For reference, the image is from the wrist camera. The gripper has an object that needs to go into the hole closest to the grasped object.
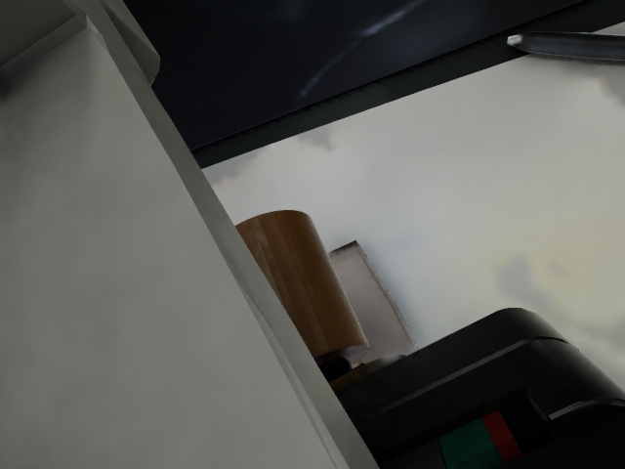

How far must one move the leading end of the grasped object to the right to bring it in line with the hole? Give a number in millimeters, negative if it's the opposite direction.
-4

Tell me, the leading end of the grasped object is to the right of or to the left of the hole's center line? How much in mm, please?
Right, 4 mm

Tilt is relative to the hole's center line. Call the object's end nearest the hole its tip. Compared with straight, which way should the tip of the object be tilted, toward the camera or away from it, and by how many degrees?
Away from the camera, 2.9°

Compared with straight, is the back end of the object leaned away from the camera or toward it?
Away from the camera

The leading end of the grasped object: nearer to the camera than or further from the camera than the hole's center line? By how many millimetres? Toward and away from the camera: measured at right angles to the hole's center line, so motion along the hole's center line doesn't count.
Nearer, 2 mm

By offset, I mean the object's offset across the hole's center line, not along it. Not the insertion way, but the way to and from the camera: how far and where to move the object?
2 mm farther from the camera

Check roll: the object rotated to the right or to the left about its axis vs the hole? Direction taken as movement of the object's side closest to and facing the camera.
Left

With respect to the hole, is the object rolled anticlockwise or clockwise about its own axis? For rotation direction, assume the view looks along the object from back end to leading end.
Anticlockwise
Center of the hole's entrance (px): [313, 372]
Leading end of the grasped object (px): [326, 368]
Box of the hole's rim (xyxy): [277, 355, 348, 388]
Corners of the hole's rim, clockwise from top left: [277, 386], [339, 355], [348, 360], [289, 388]
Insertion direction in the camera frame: [-0.37, -0.83, 0.42]
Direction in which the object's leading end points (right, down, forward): [-0.40, -0.84, 0.38]
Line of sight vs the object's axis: 81.4°
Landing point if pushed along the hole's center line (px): [326, 365]
